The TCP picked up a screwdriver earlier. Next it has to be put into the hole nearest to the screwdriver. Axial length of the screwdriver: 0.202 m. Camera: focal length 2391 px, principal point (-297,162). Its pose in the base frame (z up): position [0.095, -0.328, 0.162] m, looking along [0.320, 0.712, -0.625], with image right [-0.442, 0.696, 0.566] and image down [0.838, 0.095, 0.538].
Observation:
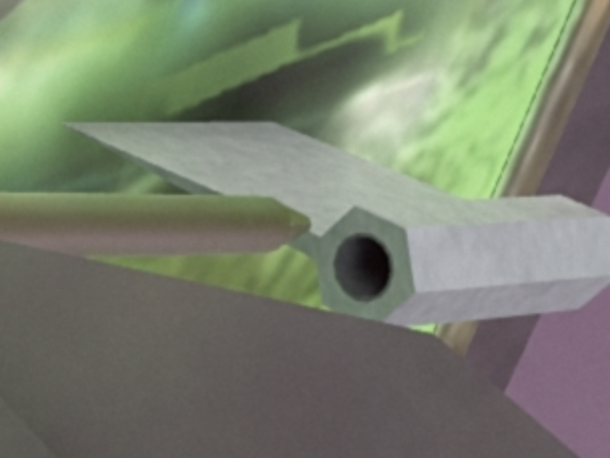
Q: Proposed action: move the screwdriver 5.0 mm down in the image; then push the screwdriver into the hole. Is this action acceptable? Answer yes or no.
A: No. Tilt the screwdriver's tail end 9° away from the camera, pivoting on its leading end. Then make that move, and slide it straight in.
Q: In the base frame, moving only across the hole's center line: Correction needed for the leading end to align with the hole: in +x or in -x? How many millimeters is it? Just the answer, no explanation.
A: +x, 4.1 mm
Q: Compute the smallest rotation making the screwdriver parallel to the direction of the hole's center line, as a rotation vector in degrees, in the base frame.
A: [7, 1, 6]
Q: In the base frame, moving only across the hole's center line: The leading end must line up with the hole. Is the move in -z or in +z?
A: +z
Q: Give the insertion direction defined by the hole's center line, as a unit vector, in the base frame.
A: [-0.13, 0.99, 0.00]
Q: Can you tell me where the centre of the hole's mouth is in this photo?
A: (363,267)
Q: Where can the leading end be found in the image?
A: (303,224)
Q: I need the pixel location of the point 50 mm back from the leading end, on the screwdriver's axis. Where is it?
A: (59,227)
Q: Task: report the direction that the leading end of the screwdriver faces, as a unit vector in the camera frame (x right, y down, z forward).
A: [0.64, 0.01, 0.77]
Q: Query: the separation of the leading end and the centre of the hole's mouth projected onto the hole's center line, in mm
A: 11.0 mm
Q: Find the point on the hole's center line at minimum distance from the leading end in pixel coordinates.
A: (305,271)
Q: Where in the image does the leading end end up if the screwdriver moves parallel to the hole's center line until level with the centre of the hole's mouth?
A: (361,221)
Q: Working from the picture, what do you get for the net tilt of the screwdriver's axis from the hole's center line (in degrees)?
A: 9°
